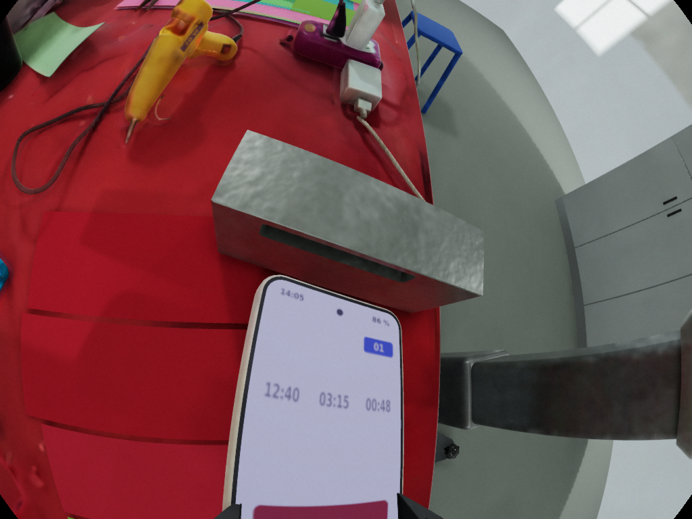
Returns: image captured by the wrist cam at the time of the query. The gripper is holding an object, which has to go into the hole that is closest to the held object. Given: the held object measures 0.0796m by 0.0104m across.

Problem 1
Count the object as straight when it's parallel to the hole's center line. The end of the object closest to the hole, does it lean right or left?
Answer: It leans left.
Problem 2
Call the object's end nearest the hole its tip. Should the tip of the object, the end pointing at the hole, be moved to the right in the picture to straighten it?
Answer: Yes
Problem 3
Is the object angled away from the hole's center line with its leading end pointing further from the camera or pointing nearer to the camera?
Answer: further
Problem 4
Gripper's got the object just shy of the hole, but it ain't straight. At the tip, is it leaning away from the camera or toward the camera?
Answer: Away
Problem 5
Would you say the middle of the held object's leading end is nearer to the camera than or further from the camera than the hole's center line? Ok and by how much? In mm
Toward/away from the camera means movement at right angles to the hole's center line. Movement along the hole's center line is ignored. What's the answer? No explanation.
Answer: further, 7.0 mm
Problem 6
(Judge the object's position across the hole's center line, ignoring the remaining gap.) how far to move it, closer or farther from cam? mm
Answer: closer, 7.0 mm
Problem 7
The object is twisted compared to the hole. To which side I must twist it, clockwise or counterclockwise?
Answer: Counterclockwise
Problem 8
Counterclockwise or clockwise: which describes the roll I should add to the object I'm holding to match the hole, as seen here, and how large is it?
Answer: Counterclockwise, 8°.
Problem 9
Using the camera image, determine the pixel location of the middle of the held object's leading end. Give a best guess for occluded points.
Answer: (335, 296)
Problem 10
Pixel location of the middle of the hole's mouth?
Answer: (340, 256)
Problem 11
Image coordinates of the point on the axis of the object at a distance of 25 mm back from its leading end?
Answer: (332, 343)
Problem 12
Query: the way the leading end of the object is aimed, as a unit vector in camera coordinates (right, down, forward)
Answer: [0.05, -0.81, 0.58]
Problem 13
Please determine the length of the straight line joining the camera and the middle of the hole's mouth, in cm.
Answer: 14.6 cm
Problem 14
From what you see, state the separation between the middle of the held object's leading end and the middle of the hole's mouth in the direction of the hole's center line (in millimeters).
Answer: 19.1 mm
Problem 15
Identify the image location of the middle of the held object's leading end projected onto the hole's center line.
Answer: (332, 292)
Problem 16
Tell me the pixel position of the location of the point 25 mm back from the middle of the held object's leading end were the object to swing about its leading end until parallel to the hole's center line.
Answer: (325, 344)
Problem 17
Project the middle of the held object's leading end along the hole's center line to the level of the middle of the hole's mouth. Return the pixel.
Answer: (343, 262)
